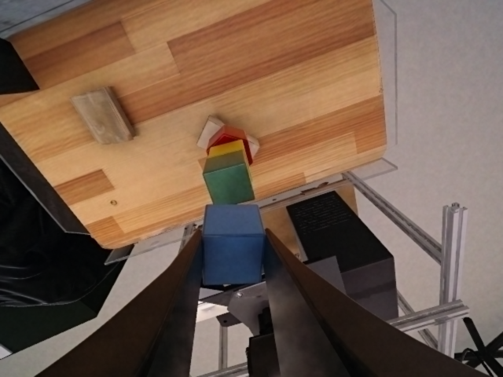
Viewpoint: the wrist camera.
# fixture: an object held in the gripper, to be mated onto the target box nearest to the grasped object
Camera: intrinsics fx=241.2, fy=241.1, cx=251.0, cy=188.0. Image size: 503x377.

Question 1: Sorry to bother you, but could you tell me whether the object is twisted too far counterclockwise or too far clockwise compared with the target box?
Clockwise

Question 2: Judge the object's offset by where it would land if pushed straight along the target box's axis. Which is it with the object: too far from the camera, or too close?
Too far from the camera, 9.6 mm.

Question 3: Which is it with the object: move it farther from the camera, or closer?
Move it closer to the camera, 9.6 mm.

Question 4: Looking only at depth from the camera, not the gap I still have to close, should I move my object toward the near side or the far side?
Toward the near side.
